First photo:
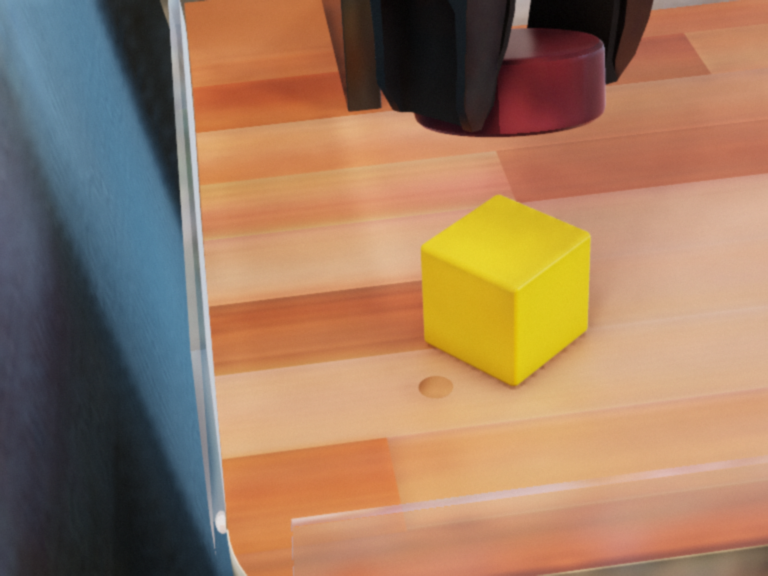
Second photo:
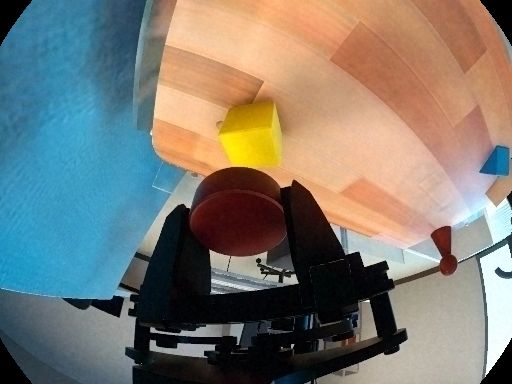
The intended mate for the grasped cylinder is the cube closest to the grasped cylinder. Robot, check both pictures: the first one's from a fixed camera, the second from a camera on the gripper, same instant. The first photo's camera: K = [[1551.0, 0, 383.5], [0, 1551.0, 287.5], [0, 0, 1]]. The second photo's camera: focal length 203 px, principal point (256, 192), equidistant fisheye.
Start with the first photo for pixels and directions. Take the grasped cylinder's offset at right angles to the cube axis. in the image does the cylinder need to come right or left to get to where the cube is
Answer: left
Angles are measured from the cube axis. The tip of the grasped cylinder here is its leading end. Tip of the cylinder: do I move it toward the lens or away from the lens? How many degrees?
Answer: Away from the lens, 17°
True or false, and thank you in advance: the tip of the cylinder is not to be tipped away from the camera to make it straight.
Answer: False
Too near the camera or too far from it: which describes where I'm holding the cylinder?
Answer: Too near the camera.
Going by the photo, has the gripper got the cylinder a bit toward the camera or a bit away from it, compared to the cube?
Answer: A bit toward the camera, 1.8 mm.
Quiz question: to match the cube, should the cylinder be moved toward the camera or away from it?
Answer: Away from it
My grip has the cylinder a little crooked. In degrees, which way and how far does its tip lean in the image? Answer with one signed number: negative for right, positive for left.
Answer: -2°
